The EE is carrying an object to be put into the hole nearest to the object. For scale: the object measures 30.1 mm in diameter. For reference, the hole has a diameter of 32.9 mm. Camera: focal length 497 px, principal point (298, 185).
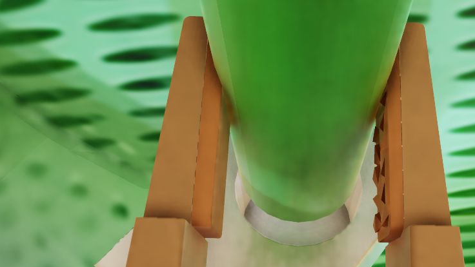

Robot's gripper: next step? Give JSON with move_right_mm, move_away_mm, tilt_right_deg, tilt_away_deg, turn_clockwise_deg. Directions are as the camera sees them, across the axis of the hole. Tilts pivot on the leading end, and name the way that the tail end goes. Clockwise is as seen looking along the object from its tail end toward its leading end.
{"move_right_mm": 0.2, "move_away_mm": -3.7, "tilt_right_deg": 0, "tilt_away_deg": 4, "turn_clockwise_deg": 0}
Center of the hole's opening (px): (298, 185)
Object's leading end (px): (299, 165)
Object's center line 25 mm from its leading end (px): (300, 115)
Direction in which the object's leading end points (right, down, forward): [-0.01, 0.39, 0.92]
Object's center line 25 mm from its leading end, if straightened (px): (302, 108)
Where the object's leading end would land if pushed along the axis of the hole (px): (298, 172)
